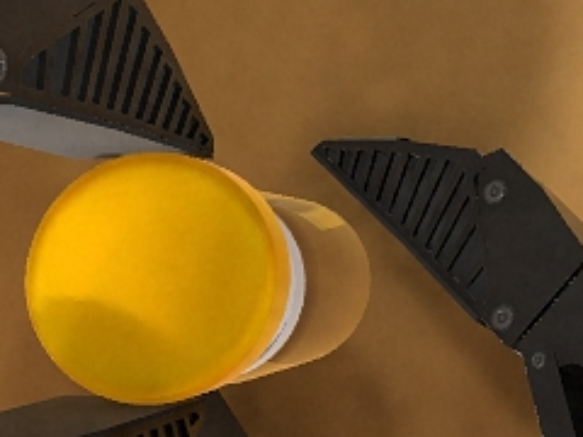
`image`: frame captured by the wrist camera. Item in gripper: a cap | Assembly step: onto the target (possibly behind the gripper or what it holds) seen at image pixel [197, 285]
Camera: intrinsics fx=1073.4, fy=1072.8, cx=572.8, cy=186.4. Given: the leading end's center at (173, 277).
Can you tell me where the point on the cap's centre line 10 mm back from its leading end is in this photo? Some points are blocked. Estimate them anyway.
(151, 276)
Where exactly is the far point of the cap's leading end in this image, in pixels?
(53, 281)
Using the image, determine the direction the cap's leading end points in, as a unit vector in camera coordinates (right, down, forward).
[0.01, 0.09, 1.00]
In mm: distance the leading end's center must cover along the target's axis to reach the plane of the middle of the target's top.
13 mm
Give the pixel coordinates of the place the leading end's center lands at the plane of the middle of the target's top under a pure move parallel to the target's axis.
(200, 276)
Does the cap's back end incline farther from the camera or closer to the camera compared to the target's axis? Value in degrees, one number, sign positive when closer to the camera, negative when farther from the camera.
2
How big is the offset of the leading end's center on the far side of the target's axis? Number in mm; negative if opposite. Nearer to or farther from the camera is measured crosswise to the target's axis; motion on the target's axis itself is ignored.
-1
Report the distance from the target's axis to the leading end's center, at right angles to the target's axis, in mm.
2 mm
